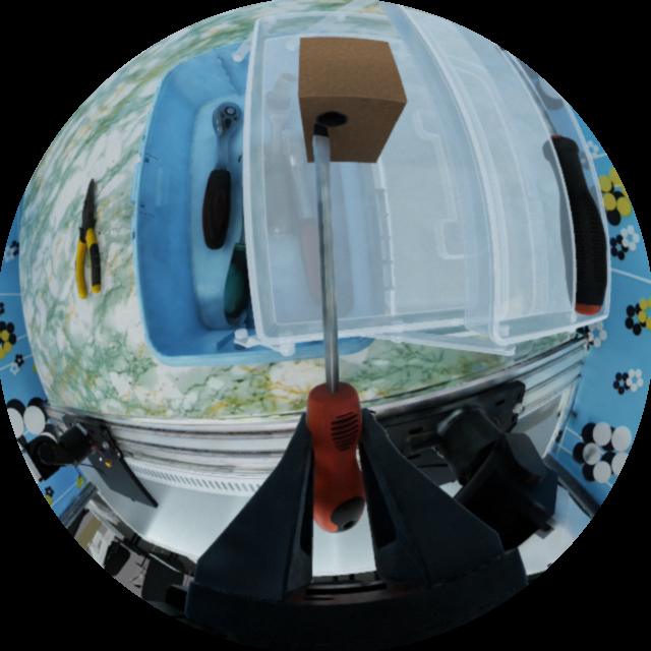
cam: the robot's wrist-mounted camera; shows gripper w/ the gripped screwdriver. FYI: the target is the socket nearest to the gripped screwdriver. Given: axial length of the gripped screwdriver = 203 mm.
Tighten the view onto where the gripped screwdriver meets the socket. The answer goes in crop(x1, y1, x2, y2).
crop(260, 70, 370, 180)
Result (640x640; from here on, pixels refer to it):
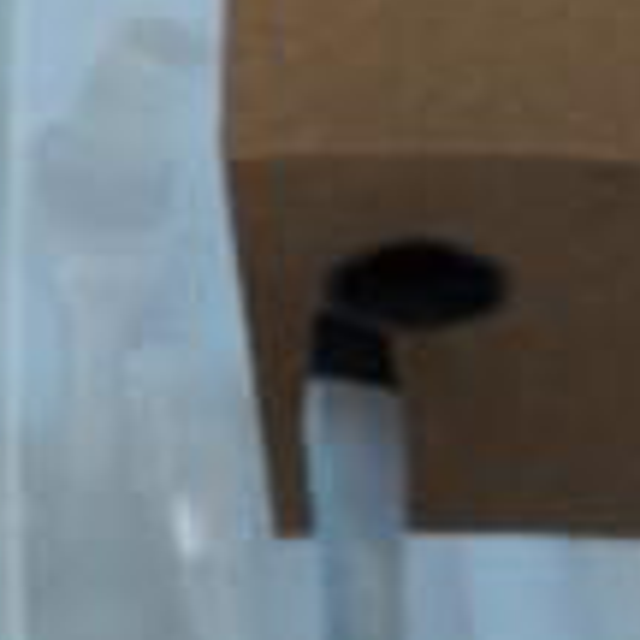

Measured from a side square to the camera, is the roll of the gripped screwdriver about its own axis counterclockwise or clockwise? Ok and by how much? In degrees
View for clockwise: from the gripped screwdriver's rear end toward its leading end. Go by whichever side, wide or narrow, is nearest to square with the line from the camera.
26° clockwise

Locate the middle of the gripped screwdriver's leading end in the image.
(349, 321)

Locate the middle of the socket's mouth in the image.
(418, 289)

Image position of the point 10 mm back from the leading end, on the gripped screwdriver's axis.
(355, 439)

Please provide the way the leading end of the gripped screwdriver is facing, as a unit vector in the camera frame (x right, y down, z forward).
[-0.04, -0.97, -0.23]

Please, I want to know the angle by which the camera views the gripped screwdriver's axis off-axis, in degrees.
53

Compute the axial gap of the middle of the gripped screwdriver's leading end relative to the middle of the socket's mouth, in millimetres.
2.7

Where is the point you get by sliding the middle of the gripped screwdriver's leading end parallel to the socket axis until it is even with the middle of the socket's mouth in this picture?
(347, 293)

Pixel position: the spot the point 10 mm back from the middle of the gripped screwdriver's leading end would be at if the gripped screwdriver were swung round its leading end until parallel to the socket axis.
(353, 438)
